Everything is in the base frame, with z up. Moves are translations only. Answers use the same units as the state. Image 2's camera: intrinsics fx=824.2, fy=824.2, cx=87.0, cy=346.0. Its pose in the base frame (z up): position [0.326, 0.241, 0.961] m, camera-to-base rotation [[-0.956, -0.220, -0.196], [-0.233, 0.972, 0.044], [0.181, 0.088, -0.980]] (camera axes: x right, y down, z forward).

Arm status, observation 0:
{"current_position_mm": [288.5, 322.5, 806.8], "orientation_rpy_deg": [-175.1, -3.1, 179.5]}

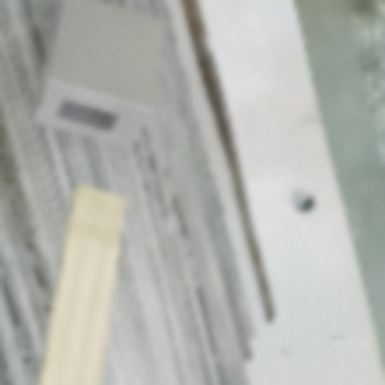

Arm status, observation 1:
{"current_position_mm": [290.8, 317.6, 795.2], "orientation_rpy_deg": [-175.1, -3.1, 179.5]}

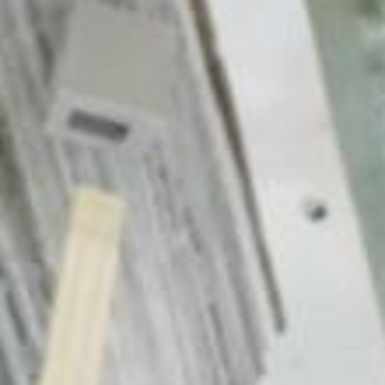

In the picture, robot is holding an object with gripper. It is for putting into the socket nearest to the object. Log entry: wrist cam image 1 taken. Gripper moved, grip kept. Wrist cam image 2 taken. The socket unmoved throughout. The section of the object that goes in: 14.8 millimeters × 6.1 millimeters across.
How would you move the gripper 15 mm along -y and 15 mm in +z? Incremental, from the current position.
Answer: [0.0, -15.0, 15.0]
